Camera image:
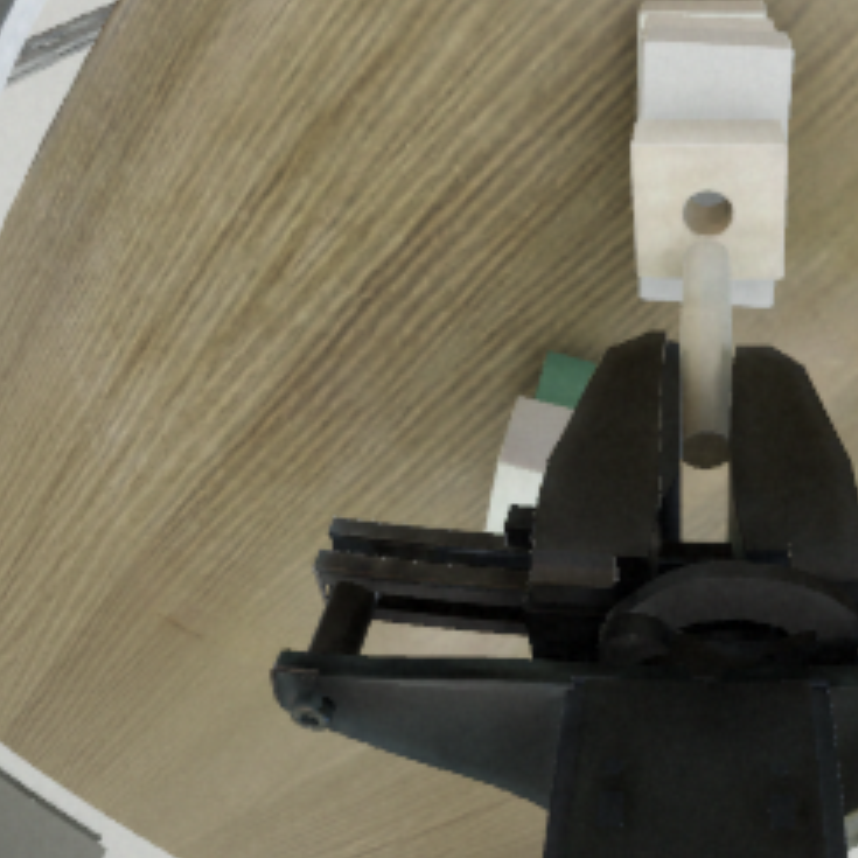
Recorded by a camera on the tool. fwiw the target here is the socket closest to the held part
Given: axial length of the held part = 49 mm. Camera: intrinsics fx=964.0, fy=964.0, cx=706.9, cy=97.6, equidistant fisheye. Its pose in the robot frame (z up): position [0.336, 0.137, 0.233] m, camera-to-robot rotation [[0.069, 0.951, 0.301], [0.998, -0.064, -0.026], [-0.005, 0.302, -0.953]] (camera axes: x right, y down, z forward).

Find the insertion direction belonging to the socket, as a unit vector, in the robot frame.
[0.00, 0.00, -1.00]
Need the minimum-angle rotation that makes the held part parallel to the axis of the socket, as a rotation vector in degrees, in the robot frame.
[-1, -10, 0]
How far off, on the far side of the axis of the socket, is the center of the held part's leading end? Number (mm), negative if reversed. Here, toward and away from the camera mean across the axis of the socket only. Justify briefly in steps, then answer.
Leading end at [706, 257], socket at [707, 214]
Gap along the axis ≈ 9.1 mm
Pushed straight in, it lands at [707, 236]
Its miss has a component of 22.6 px farther from the camera
Scale that way ≈ 4.59 px/mm
Offset = 22.6 / 4.59 = 4.9 mm
=> 4.9
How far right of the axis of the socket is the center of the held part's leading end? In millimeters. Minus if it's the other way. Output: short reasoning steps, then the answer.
Leading end at [706, 257], socket at [707, 214]
Gap along the axis ≈ 9.1 mm
Pushed straight in, it lands at [707, 236]
Its miss has a component of 0.5 px left
Scale that way ≈ 5.09 px/mm
Offset = 0.5 / 5.09 = 0.1 mm
=> -0.1
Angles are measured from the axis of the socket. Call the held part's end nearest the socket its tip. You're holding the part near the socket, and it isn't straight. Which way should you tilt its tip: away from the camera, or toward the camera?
away
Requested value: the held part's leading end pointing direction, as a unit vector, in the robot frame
[-0.17, 0.01, -0.99]
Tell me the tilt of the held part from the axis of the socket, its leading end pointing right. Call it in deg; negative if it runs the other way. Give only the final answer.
0
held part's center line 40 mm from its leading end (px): [705, 409]
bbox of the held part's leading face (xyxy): [683, 239, 729, 275]
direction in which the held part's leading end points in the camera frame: [0.00, -0.46, 0.89]
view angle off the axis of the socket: 25°
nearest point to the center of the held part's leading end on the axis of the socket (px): [707, 234]
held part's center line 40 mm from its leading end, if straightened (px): [705, 376]
